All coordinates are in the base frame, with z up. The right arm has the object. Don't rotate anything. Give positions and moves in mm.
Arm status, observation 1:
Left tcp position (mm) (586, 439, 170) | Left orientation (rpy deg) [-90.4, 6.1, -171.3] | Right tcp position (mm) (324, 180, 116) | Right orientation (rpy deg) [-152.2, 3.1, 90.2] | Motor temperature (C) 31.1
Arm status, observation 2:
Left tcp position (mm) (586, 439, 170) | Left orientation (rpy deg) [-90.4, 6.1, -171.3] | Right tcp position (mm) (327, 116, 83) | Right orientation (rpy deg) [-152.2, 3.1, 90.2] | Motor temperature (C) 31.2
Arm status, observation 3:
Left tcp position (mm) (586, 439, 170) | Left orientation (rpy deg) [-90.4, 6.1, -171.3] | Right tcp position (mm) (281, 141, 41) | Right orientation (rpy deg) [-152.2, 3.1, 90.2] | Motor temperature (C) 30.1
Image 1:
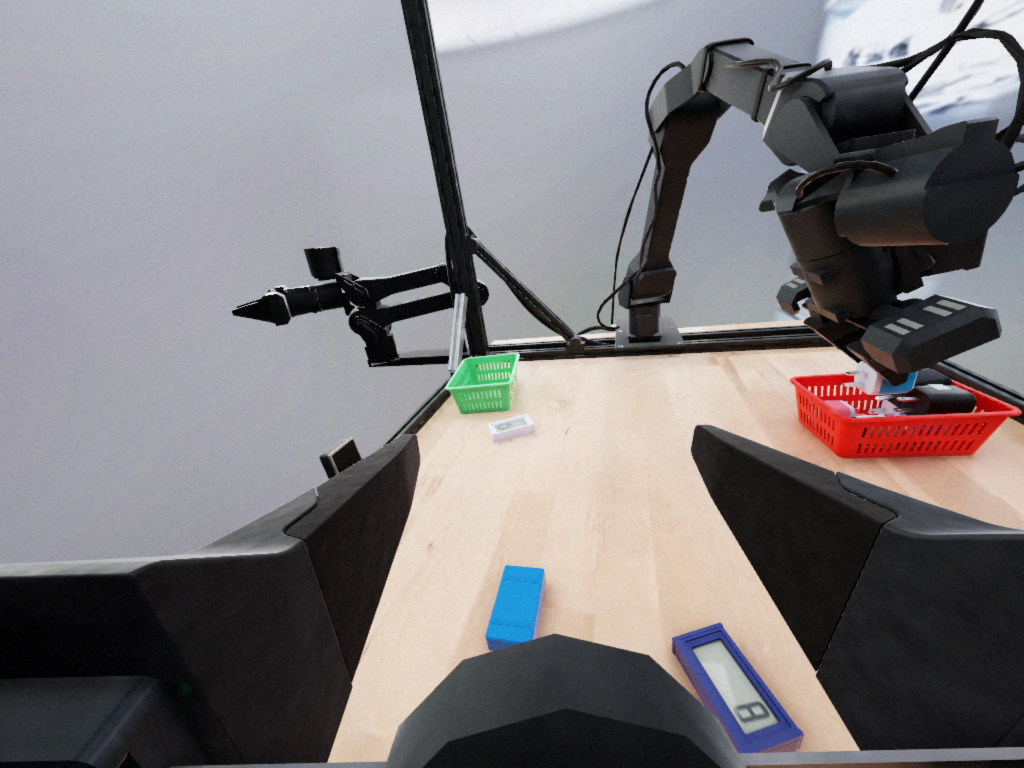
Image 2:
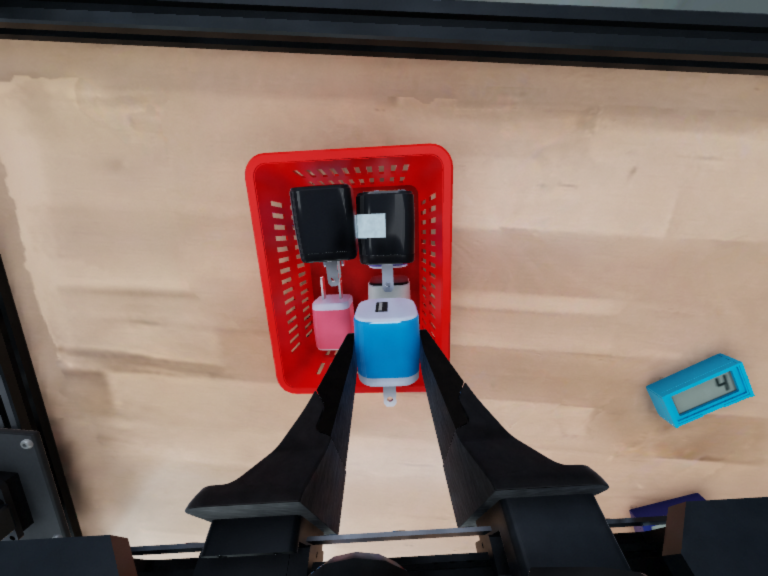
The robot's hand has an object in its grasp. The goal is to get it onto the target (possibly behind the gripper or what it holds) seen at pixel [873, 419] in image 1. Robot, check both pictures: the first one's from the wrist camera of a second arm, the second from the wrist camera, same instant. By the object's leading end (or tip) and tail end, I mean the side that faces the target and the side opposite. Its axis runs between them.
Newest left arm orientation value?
[-90.4, 6.1, -171.3]
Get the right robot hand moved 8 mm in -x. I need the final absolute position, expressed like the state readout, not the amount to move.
(273, 141, 41)
